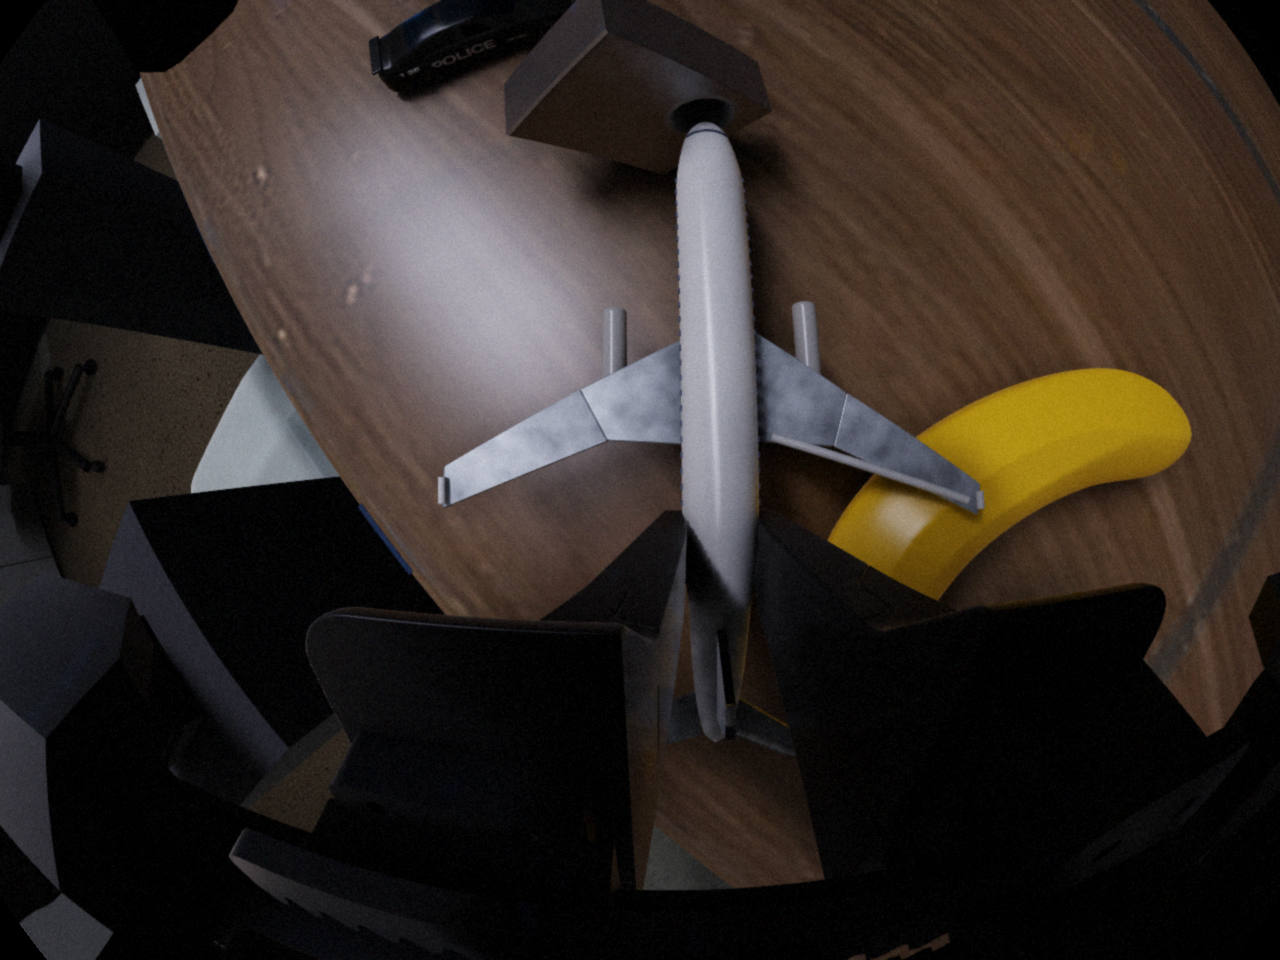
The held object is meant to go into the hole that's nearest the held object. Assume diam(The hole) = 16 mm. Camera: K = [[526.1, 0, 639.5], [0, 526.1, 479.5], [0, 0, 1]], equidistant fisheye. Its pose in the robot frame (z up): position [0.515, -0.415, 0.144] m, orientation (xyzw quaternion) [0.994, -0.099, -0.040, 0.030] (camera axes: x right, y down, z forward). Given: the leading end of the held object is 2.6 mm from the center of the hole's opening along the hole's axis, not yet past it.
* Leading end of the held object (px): (705, 125)
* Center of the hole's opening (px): (702, 117)
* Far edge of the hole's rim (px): (706, 133)
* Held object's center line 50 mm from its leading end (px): (718, 306)
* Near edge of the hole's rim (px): (698, 99)
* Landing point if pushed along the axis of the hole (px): (703, 117)
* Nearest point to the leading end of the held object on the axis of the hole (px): (704, 125)

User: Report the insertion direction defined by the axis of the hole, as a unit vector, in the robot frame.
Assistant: [0.07, 1.00, 0.00]

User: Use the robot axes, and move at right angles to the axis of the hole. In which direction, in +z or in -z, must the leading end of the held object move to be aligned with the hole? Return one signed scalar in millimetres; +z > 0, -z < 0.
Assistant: 0.1

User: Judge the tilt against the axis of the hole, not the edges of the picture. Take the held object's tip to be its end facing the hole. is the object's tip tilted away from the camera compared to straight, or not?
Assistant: yes

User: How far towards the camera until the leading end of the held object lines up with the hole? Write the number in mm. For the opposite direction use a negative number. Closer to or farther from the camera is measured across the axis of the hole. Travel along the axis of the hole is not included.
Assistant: 0.1

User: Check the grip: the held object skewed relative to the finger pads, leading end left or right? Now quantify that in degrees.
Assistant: Left, 1°

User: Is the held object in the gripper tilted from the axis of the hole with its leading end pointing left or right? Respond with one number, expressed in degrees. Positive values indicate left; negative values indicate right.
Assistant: -5

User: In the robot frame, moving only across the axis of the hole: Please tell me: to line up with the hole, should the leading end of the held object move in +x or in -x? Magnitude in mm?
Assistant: -x, 0.2 mm
